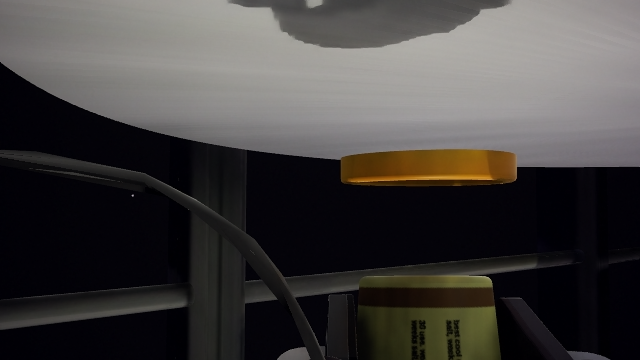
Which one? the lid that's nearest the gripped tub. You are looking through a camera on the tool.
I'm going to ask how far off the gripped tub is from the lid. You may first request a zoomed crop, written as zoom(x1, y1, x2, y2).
zoom(260, 50, 570, 360)
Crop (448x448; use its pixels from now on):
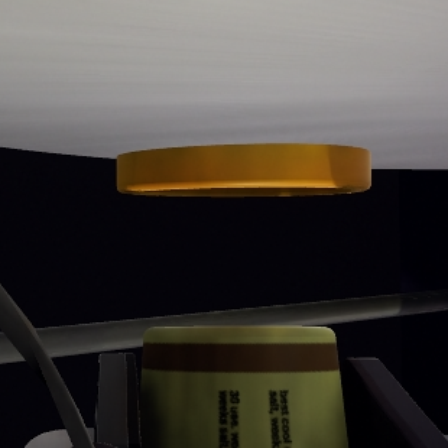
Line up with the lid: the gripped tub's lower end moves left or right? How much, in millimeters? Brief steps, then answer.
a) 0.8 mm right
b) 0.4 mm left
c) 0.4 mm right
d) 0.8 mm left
Leading end at x=237, y=326, lid at x=240, y=191
Gap along the axis ≈ 27.2 mm
Pushed straight in, it lands at x=236, y=191
Its miss has a component of 4.0 px left
Scale that way ≈ 5.01 px/mm
Offset = 4.0 / 5.01 = 0.8 mm
Answer: a
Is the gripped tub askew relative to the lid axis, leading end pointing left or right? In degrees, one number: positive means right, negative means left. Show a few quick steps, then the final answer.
Leading end at x=237, y=326
20 mm back along its center line: x=240, y=430
If it were straight, that would be at x=237, y=427
The difference has a component of 3.2 px right
At about 5.16 px/mm, that's 3.2 / 5.16 = 0.6 mm
Its back end leans asin(0.6 / 20) = 2° that way, so its leading end points left
Answer: -2
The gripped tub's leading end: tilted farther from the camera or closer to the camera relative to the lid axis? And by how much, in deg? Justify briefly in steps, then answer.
If it were straight, the gripped tub would be seen about 97° from end-on
It's seen about 89° from end-on
Its back end leans 97 - 89 = 8° closer to the camera, so its leading end points farther from the camera
Answer: 8° farther
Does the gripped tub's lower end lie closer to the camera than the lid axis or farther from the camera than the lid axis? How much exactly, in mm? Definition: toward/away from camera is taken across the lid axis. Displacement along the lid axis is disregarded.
Hard to tell from this view: probably between 7.0 mm closer and 21.0 mm farther. A closer look or another angle would help.
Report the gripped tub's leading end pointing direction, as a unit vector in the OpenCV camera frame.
[0.00, -0.98, 0.18]
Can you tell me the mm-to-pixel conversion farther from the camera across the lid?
0.2
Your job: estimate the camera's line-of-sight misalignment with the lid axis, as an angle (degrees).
87
